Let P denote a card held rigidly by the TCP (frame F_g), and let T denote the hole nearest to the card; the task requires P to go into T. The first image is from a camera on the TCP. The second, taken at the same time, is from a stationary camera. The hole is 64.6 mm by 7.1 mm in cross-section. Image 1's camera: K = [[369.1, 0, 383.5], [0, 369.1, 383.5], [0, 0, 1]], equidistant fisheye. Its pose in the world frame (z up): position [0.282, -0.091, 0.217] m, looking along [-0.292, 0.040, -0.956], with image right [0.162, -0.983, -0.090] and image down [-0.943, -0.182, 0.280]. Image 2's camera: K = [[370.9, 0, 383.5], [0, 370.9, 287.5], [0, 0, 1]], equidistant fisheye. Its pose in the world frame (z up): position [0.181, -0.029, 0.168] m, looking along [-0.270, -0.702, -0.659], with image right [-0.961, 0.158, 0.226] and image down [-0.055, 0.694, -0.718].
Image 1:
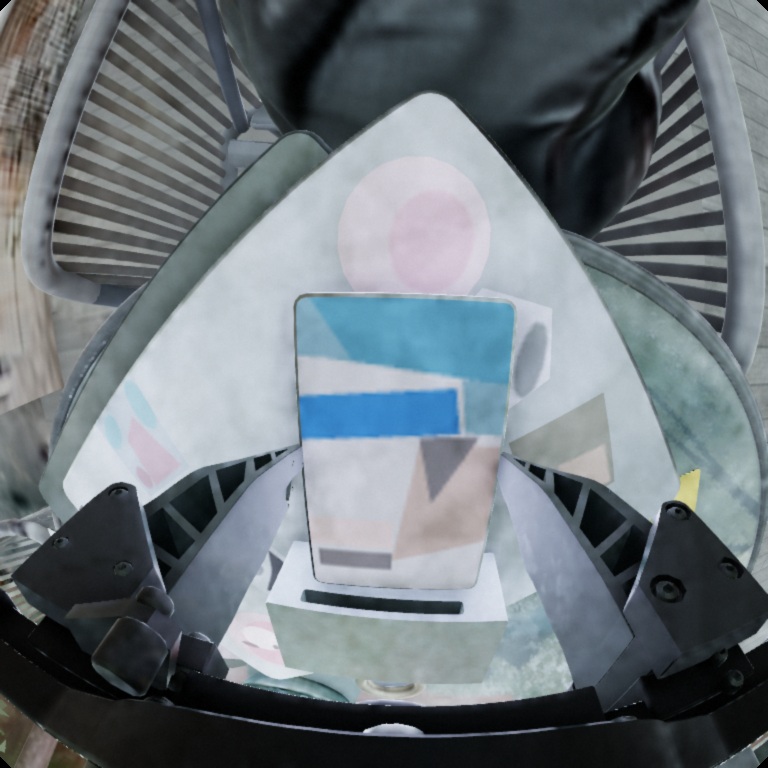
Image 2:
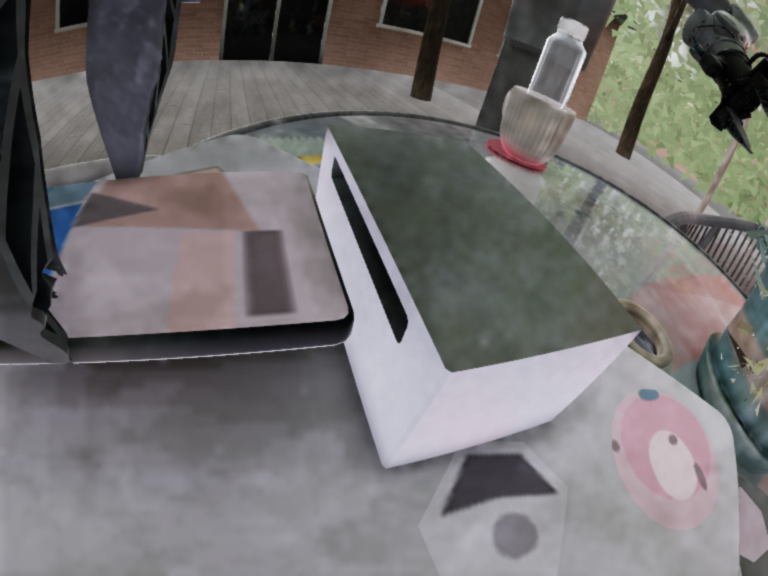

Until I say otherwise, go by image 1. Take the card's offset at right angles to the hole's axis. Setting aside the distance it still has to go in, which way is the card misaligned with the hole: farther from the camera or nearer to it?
Farther
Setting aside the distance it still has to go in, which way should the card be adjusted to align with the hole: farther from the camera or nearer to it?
Nearer
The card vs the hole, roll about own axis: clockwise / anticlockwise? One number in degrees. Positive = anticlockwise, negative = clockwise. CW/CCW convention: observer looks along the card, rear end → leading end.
2
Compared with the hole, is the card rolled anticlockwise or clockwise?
anticlockwise
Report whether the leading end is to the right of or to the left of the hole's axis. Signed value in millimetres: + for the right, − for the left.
4.8
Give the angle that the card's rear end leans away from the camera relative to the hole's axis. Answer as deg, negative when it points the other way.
1
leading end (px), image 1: (394, 584)
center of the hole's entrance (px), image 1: (381, 604)
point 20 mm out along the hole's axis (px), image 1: (382, 570)
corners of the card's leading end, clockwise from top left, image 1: (318, 572), (471, 579), (473, 590), (315, 583)
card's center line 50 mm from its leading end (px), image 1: (399, 477)
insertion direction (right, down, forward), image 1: [-0.02, 0.96, 0.28]
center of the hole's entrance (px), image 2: (358, 226)
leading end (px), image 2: (324, 236)
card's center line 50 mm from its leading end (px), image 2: (124, 246)
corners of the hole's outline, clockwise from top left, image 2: (334, 155), (409, 321), (398, 346), (330, 176)
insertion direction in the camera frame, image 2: [0.93, -0.04, 0.37]
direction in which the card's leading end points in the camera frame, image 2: [0.93, -0.06, 0.36]
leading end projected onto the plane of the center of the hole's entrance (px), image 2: (349, 236)
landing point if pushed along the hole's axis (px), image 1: (394, 594)
